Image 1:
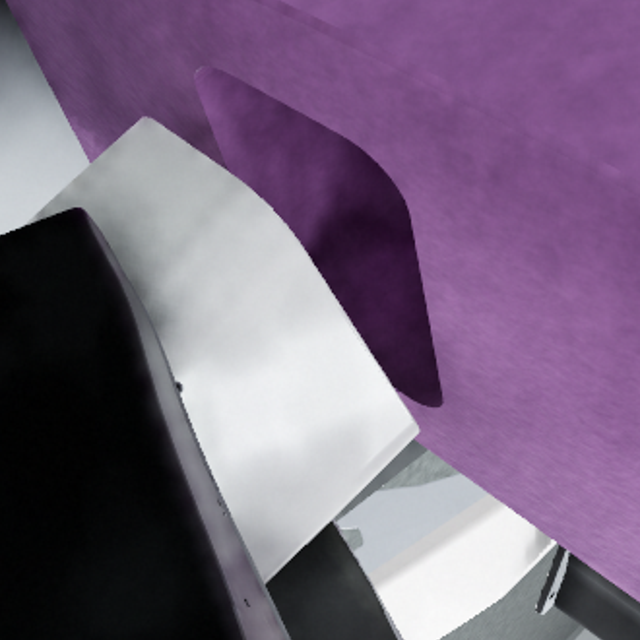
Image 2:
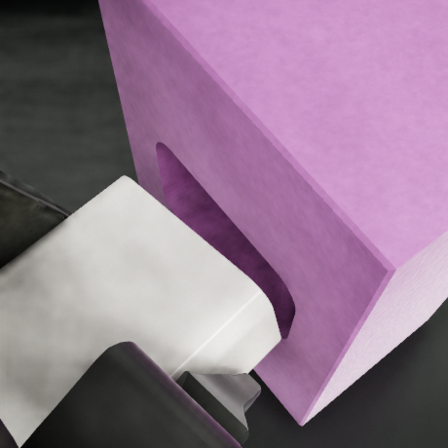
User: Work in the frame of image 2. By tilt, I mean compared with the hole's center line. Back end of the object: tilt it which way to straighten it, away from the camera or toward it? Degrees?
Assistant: Toward the camera, 2.0°
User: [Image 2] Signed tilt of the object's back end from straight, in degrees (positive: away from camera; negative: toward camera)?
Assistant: +2.0°
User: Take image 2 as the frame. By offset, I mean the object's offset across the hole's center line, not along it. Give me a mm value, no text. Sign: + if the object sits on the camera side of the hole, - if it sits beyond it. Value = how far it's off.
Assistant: -0.6
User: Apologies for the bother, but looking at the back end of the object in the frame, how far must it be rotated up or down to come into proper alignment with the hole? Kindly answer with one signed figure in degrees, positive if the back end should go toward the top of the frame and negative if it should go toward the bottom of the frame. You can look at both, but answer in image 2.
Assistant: +8.4°
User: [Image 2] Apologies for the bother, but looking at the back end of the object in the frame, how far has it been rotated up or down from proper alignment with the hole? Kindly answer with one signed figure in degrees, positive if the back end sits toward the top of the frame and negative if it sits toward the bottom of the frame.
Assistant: -8.4°
